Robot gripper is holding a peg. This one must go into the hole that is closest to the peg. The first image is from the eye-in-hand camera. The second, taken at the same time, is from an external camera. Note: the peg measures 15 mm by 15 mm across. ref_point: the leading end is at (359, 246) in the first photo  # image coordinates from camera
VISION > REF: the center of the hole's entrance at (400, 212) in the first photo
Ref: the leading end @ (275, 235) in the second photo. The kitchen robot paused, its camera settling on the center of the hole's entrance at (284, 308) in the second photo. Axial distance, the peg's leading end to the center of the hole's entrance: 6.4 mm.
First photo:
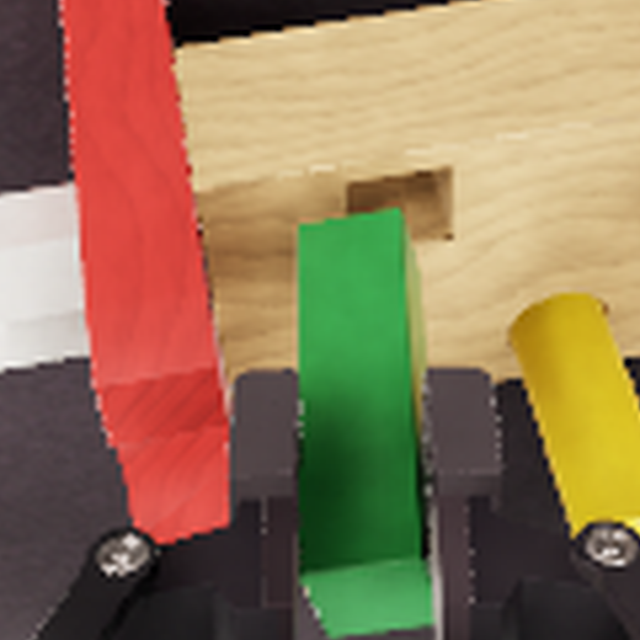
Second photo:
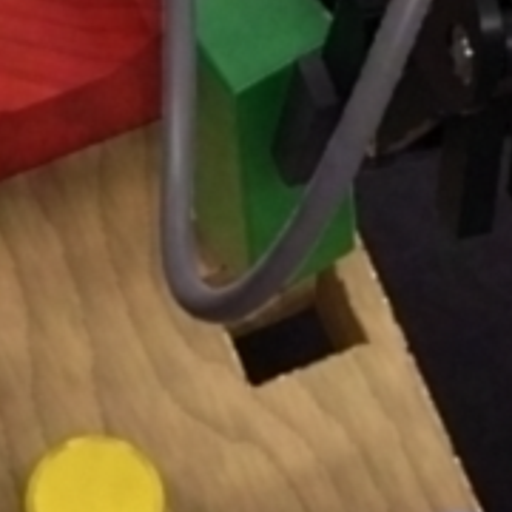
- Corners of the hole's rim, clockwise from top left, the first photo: (344, 185), (452, 167), (453, 238), (350, 256)
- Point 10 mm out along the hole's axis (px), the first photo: (414, 264)
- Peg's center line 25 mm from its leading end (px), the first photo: (365, 394)
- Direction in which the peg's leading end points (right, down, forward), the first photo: [-0.01, -0.67, 0.74]
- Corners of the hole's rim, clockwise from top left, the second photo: (201, 276), (318, 230), (367, 341), (250, 388)
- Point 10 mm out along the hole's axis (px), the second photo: (285, 282)
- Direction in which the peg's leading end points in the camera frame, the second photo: [0.03, 0.42, 0.91]
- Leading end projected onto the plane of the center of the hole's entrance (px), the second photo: (275, 252)
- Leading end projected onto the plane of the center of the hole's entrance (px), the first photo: (351, 212)
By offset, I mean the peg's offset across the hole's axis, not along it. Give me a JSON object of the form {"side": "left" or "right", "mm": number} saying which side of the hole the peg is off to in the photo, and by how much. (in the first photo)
{"side": "left", "mm": 6.9}
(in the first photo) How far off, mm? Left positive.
6.9 mm
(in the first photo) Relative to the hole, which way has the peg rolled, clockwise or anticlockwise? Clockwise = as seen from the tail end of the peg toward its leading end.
Anticlockwise
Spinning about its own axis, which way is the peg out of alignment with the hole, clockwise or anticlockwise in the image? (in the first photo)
It's out anticlockwise.
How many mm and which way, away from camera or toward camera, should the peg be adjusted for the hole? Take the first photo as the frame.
2.7 mm away from the camera.
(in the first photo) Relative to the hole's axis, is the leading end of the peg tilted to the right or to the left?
Right
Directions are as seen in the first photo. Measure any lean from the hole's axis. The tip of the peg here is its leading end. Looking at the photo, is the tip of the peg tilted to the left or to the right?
To the right.
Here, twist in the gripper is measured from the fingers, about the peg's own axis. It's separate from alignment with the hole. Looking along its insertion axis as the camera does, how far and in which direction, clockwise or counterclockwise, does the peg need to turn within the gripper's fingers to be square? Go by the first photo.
It needs to turn 13° clockwise in the fingers.
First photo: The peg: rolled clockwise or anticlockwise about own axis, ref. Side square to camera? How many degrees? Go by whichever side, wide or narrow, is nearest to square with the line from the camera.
Anticlockwise, 11 deg
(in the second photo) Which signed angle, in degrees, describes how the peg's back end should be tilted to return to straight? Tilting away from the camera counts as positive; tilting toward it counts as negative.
-8°
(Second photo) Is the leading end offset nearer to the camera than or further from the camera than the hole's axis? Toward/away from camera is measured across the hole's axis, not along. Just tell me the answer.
Further
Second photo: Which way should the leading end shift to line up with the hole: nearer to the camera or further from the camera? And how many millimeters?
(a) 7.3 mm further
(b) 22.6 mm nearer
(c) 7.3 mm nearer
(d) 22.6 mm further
c
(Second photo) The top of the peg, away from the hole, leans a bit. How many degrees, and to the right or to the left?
3° to the left
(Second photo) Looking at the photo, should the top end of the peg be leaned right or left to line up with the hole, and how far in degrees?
Right, 3°
